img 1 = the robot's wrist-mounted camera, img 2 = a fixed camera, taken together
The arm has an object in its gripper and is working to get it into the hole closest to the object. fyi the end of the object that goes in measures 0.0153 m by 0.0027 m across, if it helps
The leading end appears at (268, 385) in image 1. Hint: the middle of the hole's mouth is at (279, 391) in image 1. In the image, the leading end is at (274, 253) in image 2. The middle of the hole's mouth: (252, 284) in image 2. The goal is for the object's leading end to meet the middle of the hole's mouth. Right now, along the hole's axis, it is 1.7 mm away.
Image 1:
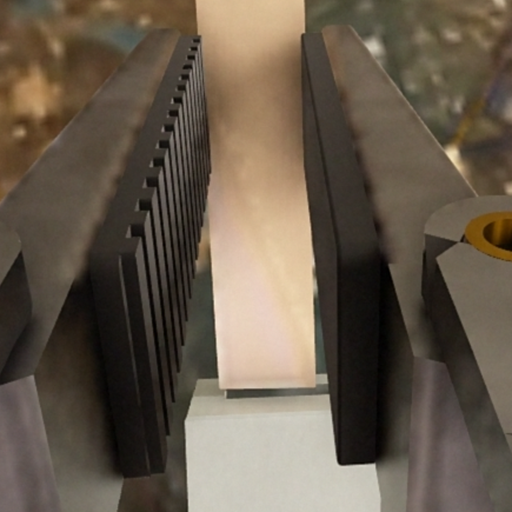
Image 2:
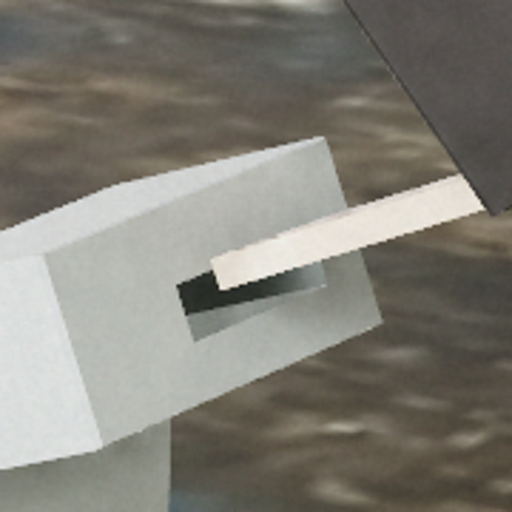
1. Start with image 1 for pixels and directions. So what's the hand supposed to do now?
Swing the object's tail end 3.5 degrees to the far side, pivoting on its leading end. Move the object 2 mm right and 2 mm to the far side. Then guide it straight in.
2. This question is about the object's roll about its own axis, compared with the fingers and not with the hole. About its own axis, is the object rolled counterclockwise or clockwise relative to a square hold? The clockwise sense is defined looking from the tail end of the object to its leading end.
Clockwise
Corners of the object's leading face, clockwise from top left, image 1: (221, 384), (315, 380), (315, 387), (219, 391)
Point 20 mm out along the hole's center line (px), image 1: (276, 269)
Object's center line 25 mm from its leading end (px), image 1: (262, 232)
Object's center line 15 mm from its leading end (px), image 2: (406, 212)
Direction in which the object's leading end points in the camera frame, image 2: [-0.64, 0.19, 0.74]
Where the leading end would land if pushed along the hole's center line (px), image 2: (259, 256)
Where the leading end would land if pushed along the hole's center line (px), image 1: (268, 396)
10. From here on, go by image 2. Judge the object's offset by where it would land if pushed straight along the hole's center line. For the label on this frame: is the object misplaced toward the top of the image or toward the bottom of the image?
Top
